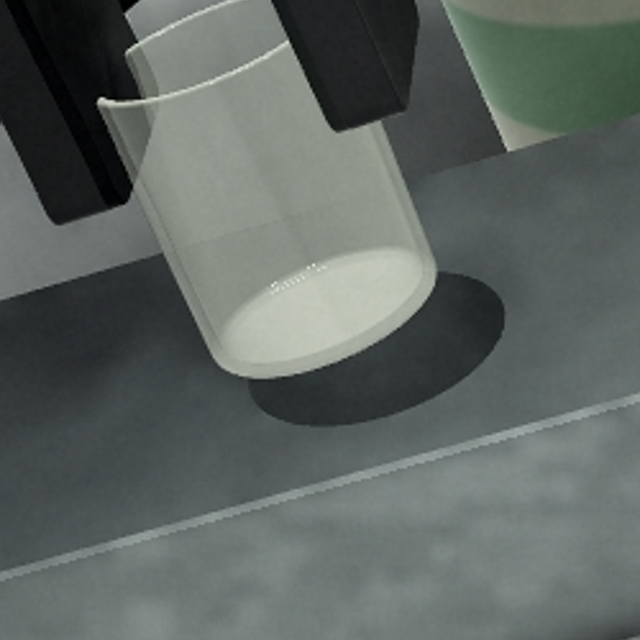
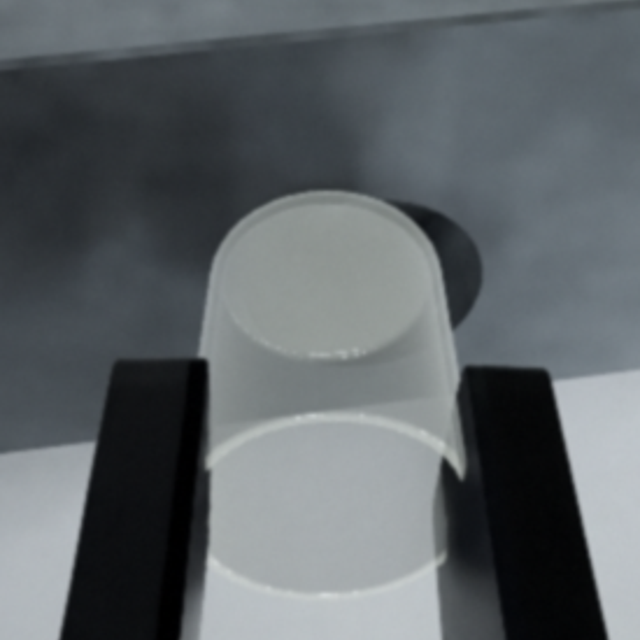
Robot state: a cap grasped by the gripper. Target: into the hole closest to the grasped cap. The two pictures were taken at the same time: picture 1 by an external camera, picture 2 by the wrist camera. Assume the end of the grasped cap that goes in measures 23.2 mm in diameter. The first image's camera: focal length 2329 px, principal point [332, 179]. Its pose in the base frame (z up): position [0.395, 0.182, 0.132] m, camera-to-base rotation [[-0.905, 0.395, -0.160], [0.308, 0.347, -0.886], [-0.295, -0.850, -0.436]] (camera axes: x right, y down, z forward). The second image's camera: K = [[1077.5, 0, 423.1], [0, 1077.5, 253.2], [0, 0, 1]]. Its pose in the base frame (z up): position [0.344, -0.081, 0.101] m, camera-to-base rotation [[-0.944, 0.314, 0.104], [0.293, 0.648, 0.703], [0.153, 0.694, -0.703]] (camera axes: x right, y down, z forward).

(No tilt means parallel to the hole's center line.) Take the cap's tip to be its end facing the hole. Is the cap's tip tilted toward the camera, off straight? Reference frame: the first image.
Yes.

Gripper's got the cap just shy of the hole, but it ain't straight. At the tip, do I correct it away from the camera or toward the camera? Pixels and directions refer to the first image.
Away

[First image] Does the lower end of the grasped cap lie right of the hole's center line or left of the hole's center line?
Left

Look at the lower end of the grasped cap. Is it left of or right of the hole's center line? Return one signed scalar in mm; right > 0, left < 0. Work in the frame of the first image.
-3.3

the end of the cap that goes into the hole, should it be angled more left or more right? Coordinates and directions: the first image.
left

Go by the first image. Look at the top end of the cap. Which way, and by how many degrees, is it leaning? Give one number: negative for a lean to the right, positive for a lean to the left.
+3°

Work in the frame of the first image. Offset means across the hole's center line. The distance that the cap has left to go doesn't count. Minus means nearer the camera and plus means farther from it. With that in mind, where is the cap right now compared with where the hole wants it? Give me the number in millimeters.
+4.7 mm

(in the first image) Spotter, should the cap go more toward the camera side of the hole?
Yes
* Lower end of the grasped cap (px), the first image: [327, 316]
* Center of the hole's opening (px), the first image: [375, 345]
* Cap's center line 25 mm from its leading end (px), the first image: [226, 81]
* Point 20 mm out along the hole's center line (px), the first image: [310, 160]
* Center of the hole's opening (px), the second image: [365, 289]
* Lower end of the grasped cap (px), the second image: [326, 278]
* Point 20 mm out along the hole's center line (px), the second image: [391, 447]
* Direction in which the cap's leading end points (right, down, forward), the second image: [-0.08, -0.63, 0.77]
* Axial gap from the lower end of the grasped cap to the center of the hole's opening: 2.0 mm
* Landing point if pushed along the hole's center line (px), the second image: [325, 264]
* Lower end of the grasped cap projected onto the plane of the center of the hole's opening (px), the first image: [333, 333]

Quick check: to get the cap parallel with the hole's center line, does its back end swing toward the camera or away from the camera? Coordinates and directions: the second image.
Away

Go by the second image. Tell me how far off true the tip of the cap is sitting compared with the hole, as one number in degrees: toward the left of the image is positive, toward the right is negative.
-4°

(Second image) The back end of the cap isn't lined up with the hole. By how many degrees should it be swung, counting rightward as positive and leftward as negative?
+4°
